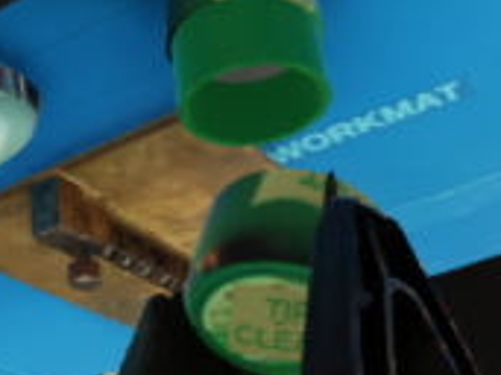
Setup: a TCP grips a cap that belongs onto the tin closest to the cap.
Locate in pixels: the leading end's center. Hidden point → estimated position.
x=299, y=241

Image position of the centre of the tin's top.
x=255, y=105

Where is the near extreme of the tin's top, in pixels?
x=246, y=61

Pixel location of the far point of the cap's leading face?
x=298, y=304

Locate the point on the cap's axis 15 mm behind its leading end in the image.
x=282, y=313

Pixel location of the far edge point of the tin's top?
x=262, y=144

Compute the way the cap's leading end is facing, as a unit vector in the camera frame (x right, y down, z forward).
[0.18, -0.69, 0.70]

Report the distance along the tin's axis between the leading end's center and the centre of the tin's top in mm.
26.6 mm

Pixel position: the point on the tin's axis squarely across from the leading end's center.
x=276, y=247

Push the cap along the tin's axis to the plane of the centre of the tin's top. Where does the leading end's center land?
x=275, y=100

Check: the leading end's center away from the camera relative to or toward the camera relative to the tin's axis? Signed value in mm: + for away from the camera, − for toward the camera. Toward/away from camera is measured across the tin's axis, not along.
-0.7

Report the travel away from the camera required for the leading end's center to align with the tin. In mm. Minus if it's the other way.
0.7

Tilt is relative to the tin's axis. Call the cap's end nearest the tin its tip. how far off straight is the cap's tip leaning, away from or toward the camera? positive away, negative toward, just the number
+22°

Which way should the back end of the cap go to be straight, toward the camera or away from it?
Away from the camera, by 22°.
